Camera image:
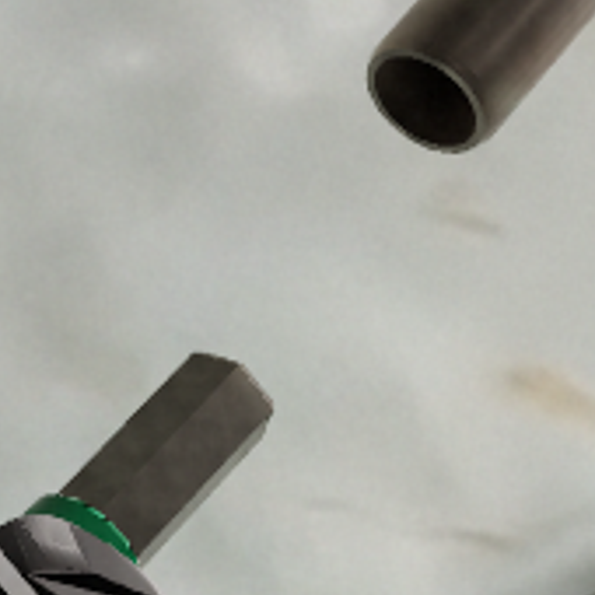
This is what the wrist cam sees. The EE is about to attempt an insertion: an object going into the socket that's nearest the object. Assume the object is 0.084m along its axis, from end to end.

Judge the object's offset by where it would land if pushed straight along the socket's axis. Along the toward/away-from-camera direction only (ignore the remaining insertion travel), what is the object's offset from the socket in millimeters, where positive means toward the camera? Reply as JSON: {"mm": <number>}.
{"mm": -1.6}
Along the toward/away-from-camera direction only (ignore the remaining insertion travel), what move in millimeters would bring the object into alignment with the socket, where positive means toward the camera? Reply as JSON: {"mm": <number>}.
{"mm": 1.6}
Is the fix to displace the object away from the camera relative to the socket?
No
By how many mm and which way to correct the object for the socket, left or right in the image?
3.5 mm left
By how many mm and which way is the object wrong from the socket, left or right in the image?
3.5 mm right
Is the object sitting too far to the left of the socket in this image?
No
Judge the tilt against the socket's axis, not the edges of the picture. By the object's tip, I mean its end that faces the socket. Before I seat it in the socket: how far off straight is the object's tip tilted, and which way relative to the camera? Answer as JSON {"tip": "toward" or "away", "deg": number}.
{"tip": "away", "deg": 5.0}
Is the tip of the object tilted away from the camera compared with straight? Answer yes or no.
yes
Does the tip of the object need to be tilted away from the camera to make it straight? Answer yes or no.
no
